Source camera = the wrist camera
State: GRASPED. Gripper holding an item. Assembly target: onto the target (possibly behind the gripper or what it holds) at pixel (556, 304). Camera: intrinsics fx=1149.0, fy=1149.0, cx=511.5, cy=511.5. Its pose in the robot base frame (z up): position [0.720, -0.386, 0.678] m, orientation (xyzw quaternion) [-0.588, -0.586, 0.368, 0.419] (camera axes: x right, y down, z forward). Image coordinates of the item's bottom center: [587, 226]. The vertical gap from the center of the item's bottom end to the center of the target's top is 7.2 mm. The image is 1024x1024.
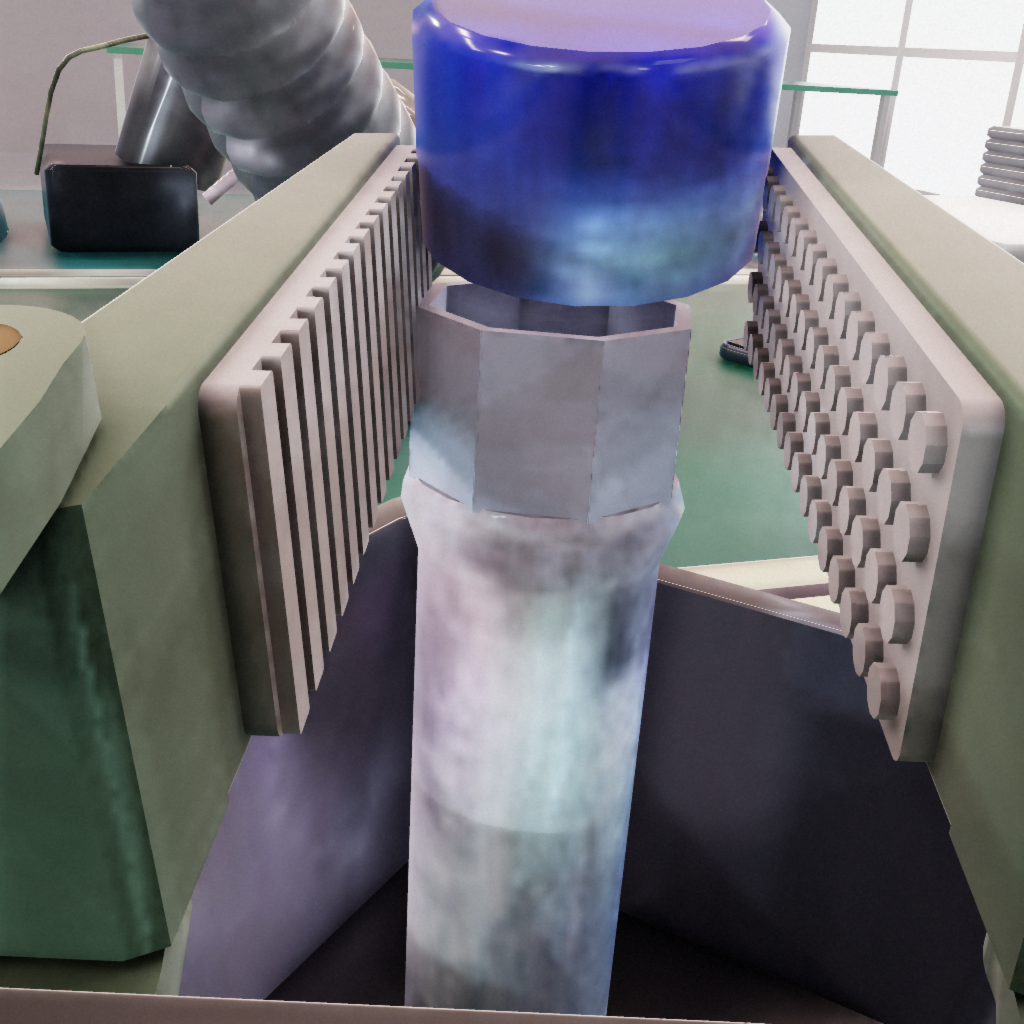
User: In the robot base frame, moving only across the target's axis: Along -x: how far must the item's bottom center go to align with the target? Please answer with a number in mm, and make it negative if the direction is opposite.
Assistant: -5
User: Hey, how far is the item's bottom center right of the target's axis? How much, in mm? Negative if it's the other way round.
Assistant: 2
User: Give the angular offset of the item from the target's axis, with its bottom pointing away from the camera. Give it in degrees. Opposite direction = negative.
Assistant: 16
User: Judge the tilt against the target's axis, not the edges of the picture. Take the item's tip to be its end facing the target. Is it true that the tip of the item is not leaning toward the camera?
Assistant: Yes
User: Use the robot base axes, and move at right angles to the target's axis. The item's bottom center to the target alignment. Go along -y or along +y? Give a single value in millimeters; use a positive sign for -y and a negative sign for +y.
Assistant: 3
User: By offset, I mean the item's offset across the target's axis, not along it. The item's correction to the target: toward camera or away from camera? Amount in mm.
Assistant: Toward camera, 5 mm.
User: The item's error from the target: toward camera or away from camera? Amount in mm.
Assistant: Away from camera, 5 mm.
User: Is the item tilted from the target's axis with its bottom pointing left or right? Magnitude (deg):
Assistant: 1° right
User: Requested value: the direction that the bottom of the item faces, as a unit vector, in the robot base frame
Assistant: [-0.27, 0.05, -0.96]
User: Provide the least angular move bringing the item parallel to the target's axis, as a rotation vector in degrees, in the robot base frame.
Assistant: [-3, -16, 0]
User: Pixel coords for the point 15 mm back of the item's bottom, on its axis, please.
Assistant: [596, 76]
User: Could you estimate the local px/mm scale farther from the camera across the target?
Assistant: 2.1
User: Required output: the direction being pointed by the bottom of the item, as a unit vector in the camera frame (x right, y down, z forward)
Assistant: [-0.02, 0.78, 0.62]
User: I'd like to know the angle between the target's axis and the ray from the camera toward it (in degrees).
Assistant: 78
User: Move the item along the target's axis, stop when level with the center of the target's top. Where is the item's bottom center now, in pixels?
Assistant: [581, 296]
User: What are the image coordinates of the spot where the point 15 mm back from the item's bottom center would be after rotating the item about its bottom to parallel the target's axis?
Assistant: [600, 68]
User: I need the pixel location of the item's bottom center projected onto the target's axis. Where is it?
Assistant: [561, 231]
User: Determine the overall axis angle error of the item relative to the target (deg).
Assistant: 16
